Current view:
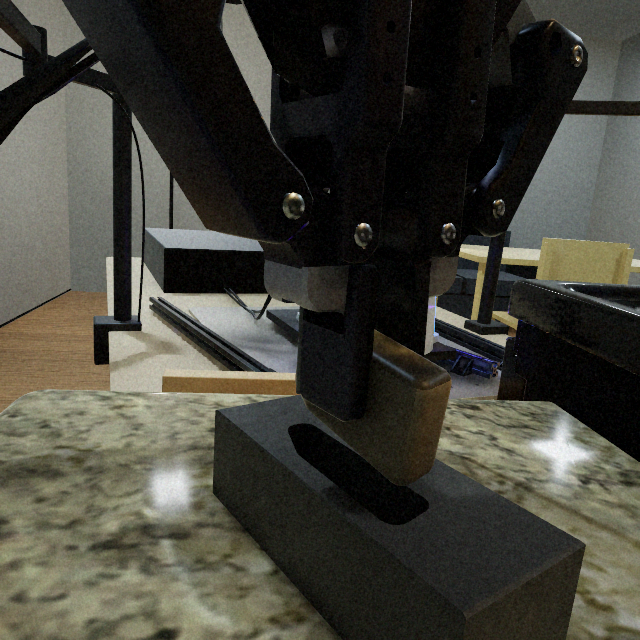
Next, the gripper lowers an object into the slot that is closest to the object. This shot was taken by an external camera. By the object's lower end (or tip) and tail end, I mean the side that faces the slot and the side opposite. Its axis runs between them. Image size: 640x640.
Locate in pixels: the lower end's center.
(348, 428)
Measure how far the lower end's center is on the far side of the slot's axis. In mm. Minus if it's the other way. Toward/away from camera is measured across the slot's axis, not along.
+0.6
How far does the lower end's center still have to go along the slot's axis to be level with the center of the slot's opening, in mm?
10.9 mm
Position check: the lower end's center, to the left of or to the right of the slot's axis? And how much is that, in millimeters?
right, 0.6 mm
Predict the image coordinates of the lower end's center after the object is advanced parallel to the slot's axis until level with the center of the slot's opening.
(344, 464)
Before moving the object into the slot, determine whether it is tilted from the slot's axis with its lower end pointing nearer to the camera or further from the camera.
further
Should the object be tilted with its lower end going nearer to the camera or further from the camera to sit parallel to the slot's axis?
nearer
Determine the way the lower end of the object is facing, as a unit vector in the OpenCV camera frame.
[-0.13, 0.94, 0.33]
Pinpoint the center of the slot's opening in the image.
(342, 465)
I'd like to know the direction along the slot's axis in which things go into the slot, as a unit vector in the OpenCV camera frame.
[-0.07, 0.97, 0.22]
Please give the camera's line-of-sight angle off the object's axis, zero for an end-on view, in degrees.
59.7 deg
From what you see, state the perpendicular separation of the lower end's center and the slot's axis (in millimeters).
0.8 mm
